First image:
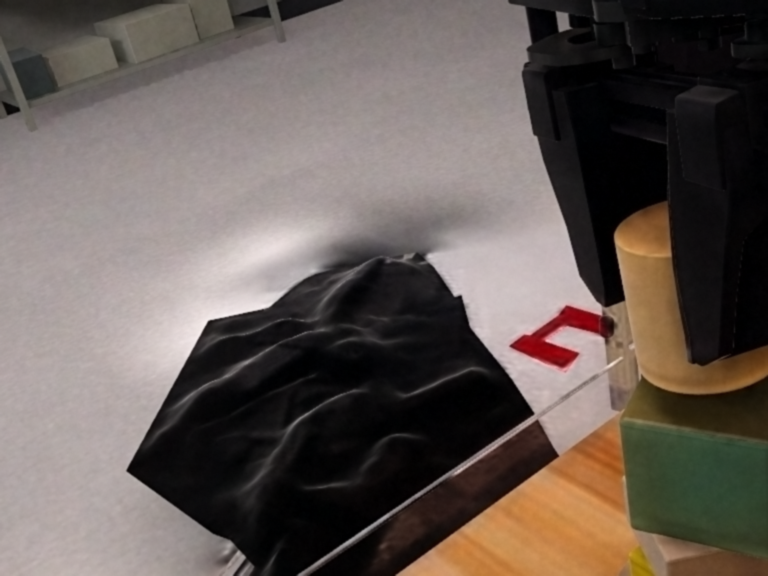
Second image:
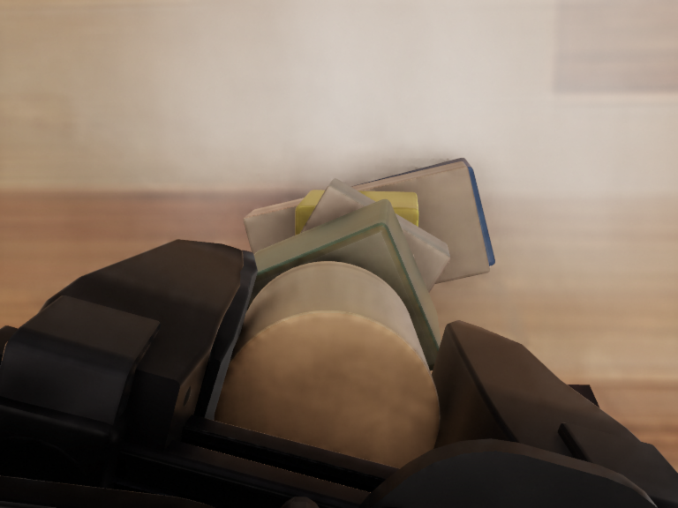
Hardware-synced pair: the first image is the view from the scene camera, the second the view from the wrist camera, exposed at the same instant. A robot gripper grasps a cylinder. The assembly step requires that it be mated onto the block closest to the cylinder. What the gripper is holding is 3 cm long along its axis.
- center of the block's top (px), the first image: (707, 392)
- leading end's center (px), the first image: (708, 357)
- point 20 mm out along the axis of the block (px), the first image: (703, 310)
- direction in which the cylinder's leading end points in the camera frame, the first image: [0.27, 0.88, 0.38]
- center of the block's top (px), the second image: (333, 328)
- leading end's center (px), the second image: (327, 346)
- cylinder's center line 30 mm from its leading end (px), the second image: (327, 419)
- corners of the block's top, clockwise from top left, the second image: (220, 288), (384, 221), (447, 367), (285, 428)
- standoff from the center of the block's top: 8.6 mm
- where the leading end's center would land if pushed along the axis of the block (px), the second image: (332, 330)
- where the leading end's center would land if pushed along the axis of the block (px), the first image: (709, 392)
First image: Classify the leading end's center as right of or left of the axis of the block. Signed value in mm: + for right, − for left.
0.4
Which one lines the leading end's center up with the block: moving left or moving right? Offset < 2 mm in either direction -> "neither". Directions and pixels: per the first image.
neither
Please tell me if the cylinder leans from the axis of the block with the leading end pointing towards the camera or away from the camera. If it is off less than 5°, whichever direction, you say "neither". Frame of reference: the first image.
neither
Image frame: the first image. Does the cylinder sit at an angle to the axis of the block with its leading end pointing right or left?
right
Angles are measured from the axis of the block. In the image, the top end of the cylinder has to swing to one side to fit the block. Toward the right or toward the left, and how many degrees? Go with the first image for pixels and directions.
Toward the right, 4.7°
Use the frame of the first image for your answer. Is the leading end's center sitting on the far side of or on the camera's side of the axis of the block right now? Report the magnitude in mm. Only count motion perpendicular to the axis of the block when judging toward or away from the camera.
far side, 0.2 mm
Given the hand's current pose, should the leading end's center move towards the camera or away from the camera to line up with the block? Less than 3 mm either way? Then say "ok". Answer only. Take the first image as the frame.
ok
